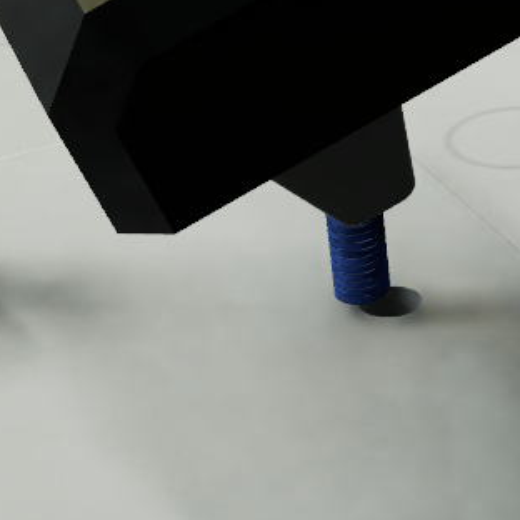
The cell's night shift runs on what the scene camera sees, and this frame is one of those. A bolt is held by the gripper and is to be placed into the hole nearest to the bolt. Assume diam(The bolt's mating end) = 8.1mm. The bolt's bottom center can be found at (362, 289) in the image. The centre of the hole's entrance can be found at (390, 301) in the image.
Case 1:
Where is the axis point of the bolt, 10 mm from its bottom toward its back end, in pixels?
(356, 230)
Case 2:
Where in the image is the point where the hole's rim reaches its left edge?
(358, 303)
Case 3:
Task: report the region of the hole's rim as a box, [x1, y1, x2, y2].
[359, 286, 422, 315]
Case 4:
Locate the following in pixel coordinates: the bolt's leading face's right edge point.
(391, 286)
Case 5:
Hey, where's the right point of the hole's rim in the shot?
(422, 298)
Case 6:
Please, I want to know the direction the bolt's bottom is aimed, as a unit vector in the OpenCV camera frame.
[0.08, 0.83, 0.55]
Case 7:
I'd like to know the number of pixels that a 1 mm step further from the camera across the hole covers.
3.3
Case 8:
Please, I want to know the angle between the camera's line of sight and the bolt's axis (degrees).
56
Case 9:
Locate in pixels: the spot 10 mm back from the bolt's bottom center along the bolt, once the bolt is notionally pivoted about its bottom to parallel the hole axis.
(357, 226)
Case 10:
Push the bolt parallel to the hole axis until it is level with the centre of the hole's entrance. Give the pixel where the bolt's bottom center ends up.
(363, 302)
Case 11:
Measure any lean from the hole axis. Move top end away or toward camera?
away
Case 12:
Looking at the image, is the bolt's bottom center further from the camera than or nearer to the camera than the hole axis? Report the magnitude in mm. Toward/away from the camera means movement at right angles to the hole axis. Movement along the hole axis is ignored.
0.2 mm further
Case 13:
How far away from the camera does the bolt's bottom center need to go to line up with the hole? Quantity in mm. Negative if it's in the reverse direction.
-0.2
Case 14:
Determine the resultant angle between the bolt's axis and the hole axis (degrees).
6
